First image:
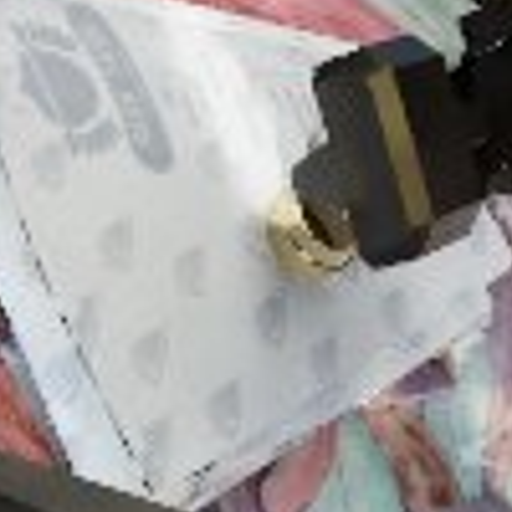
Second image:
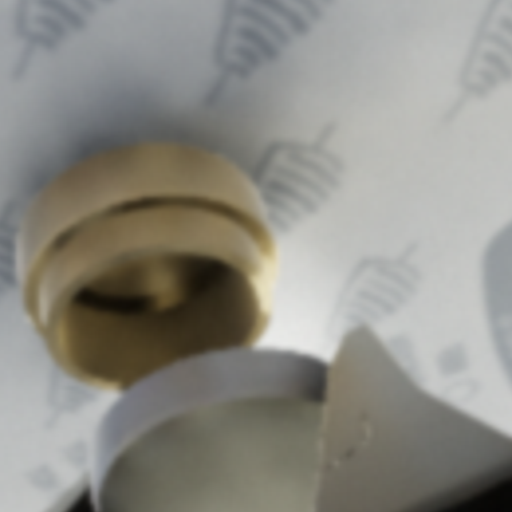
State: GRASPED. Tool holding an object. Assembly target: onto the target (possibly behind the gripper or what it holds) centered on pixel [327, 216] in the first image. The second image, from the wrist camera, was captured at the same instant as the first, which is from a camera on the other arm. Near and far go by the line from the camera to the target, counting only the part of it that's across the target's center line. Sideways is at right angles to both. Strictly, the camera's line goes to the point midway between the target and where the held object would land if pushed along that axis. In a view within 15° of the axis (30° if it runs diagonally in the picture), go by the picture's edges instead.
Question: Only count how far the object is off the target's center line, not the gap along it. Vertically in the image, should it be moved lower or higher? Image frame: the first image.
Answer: Lower
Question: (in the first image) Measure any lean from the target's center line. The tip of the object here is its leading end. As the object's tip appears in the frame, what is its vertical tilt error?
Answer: Tip tilted up
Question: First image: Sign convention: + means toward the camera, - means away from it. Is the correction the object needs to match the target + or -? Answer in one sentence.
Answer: The correction is -.
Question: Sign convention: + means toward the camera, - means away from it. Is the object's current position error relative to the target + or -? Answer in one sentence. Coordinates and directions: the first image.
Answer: The error is +.
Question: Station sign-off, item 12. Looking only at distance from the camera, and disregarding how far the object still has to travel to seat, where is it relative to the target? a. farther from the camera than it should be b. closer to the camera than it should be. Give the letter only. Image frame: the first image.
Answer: b
